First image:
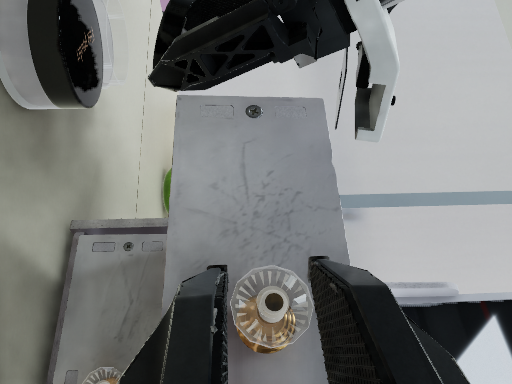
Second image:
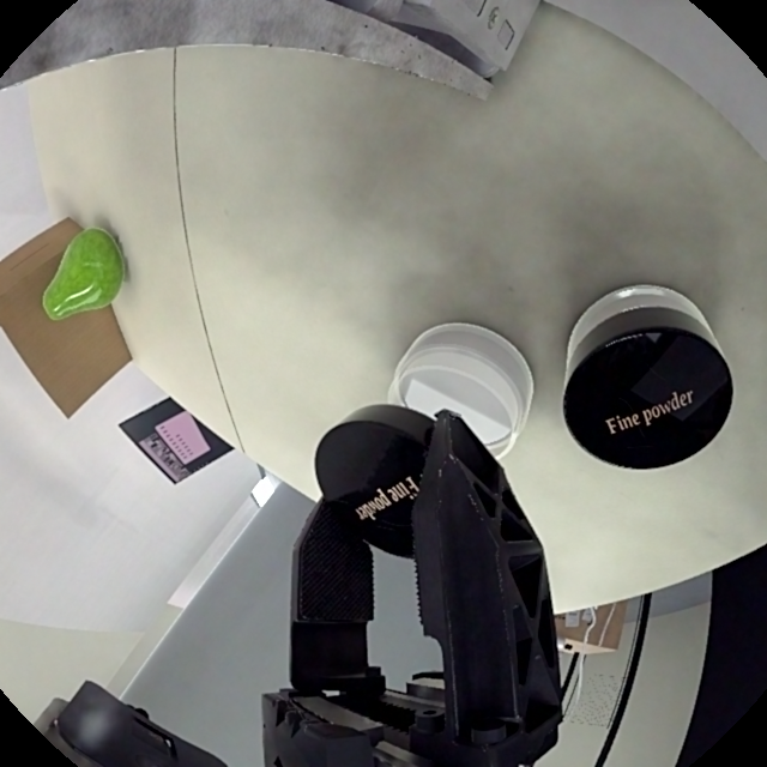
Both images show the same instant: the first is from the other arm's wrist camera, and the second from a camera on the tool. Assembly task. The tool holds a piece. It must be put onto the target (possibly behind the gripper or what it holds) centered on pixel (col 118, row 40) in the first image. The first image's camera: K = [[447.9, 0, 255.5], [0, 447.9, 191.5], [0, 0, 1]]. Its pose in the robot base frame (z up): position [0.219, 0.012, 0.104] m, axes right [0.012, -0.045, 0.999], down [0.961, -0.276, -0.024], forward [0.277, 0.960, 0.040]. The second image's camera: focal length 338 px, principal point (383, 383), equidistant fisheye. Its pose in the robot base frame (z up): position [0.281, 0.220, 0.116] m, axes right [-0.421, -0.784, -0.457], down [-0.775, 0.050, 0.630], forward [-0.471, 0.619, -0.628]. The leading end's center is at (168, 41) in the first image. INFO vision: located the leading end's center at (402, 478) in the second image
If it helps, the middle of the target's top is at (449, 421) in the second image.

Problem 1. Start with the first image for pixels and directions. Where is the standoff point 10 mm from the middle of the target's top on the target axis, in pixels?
(136, 40)
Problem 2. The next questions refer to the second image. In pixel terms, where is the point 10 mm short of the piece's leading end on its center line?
(387, 497)
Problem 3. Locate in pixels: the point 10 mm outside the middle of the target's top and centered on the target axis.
(439, 442)
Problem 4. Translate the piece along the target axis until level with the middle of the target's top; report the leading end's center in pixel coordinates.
(433, 420)
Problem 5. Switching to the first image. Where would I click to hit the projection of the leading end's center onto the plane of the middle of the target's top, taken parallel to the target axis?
(121, 41)
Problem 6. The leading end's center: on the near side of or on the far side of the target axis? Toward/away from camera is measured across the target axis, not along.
Far side
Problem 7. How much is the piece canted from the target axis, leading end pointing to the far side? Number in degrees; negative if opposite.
+6
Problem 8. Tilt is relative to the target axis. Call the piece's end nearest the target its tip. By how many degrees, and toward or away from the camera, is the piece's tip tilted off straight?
6 degrees, away from the camera.
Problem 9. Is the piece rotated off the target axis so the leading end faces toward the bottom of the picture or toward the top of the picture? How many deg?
Up, 16 degrees
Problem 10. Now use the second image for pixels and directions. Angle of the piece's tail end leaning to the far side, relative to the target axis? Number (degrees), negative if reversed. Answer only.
-17
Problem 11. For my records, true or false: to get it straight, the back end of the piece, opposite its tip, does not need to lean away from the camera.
False
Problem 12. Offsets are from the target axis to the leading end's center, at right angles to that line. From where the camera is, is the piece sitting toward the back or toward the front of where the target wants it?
back
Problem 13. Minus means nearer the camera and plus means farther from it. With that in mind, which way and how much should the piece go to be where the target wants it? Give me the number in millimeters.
-3.5 mm
